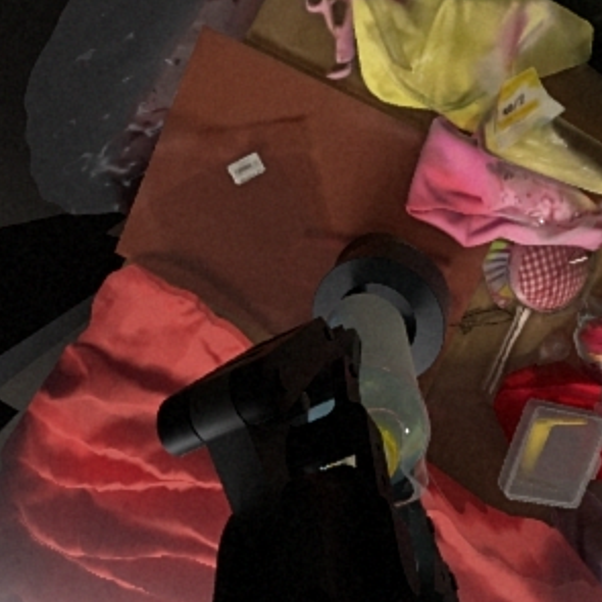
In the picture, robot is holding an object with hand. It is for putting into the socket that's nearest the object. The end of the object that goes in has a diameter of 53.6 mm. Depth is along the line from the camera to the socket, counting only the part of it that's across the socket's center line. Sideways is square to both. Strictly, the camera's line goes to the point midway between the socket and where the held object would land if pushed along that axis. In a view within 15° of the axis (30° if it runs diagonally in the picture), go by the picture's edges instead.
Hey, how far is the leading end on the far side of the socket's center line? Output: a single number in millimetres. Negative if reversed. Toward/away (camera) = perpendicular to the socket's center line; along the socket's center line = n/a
-1.8
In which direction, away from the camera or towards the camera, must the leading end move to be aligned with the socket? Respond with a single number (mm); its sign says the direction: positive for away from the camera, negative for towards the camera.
1.8
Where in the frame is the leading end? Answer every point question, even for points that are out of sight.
(363, 331)
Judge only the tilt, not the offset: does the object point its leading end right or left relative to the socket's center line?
Left
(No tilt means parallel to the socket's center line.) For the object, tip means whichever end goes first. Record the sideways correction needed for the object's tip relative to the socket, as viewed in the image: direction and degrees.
Right, 12°
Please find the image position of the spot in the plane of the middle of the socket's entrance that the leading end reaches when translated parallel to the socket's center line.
(372, 318)
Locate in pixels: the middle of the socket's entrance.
(375, 322)
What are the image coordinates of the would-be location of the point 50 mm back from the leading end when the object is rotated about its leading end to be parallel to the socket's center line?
(336, 374)
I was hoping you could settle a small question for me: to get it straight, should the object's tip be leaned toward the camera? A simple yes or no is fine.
Yes
